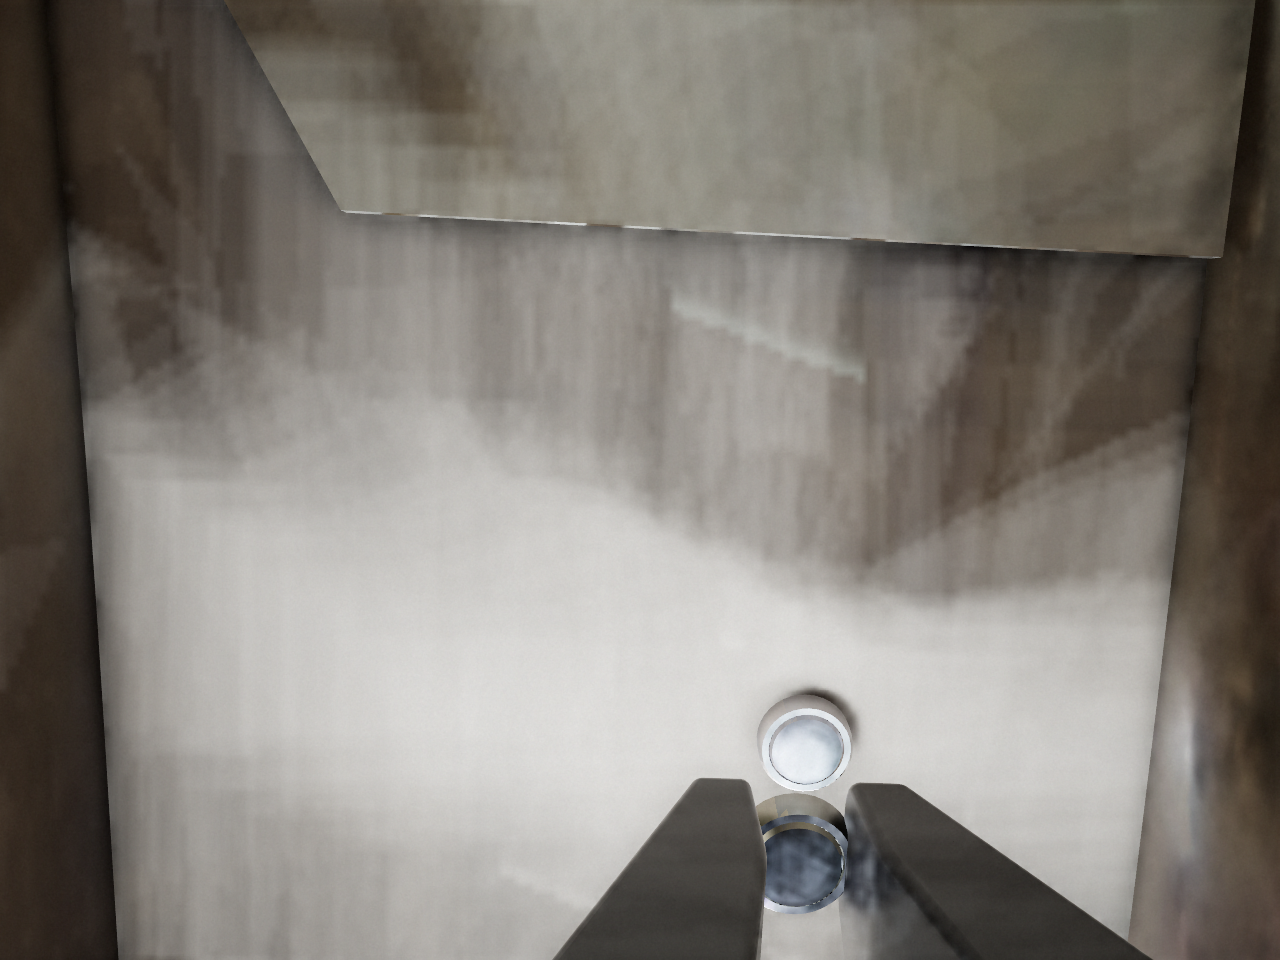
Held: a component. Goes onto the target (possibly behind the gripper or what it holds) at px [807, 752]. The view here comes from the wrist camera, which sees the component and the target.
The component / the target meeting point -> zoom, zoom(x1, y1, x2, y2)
zoom(530, 530, 960, 960)
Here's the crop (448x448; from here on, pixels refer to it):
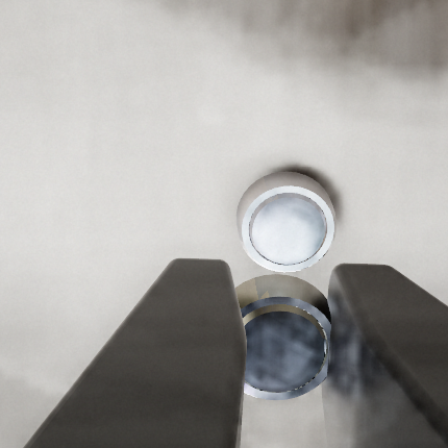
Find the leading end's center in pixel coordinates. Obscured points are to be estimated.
[273, 326]
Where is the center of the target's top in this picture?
[288, 232]
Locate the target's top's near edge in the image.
[278, 187]
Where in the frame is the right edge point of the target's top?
[336, 221]
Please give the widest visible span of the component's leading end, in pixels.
123
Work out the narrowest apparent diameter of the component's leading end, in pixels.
108
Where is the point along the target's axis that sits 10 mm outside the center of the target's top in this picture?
[302, 284]
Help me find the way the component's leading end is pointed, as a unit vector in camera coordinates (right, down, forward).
[0.00, -0.28, 0.96]
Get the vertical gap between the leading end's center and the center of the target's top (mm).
24.5
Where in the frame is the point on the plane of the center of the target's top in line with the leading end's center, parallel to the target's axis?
[245, 190]
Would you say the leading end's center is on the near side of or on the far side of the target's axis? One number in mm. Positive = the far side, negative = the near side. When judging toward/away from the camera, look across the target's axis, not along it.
-4.7
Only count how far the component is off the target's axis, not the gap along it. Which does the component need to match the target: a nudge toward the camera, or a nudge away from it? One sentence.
It needs a nudge away from the camera.
